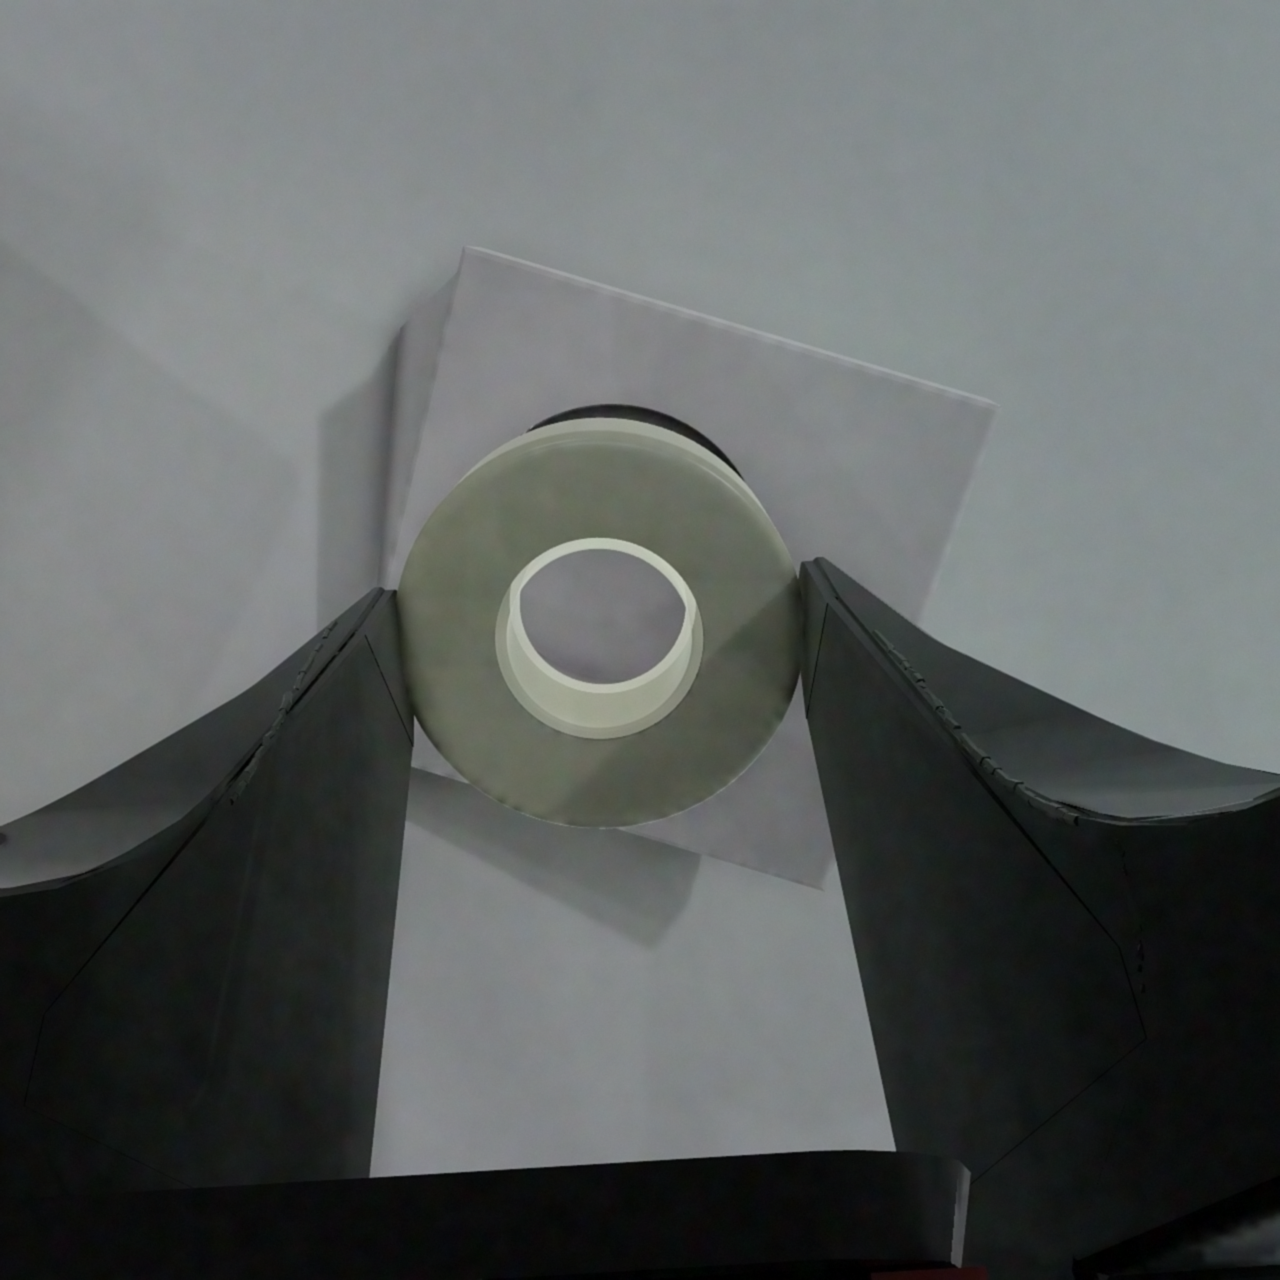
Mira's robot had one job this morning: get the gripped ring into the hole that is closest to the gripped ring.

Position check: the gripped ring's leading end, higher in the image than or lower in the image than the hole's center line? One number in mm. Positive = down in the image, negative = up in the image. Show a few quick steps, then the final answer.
Leading end at [602, 603], hole at [613, 556]
Gap along the axis ≈ 53.0 mm
Pushed straight in, it lands at [640, 526]
Its miss has a component of 30.1 px up in the image
Scale that way ≈ 5.84 px/mm
Offset = 30.1 / 5.84 = 5.2 mm
Answer: -5.2
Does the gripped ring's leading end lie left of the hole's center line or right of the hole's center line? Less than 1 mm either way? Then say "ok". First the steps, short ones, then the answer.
Leading end at [602, 603], hole at [613, 556]
Gap along the axis ≈ 53.0 mm
Pushed straight in, it lands at [640, 526]
Its miss has a component of 27.4 px right
Scale that way ≈ 5.91 px/mm
Offset = 27.4 / 5.91 = 4.6 mm
Answer: Right
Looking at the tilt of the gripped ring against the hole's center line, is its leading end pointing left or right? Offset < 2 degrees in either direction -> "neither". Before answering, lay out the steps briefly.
Leading end at [602, 603]
10 mm back along its center line: [600, 623]
If it were straight, that would be at [592, 624]
The difference has a component of 7.9 px right
At about 8.25 px/mm, that's 7.9 / 8.25 = 1.0 mm
Its tail end leans asin(1.0 / 10) = 6° that way, so its leading end points left
Answer: Left
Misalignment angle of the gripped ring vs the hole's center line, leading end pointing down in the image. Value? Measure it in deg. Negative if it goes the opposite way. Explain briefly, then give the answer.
Leading end at [602, 603]
10 mm back along its center line: [600, 623]
If it were straight, that would be at [592, 624]
The difference has a component of 1.0 px up in the image
At about 8.02 px/mm, that's 1.0 / 8.02 = 0.1 mm
Its tail end leans asin(0.1 / 10) = 1° that way, so its leading end points down in the image
Answer: 1
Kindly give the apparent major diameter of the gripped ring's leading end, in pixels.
371 px
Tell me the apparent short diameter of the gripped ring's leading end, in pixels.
358 px
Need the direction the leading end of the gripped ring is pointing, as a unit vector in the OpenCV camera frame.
[0.00, -0.26, 0.97]
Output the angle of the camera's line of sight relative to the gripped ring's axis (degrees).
14 degrees
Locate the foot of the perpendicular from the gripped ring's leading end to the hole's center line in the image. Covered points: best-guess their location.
[567, 641]
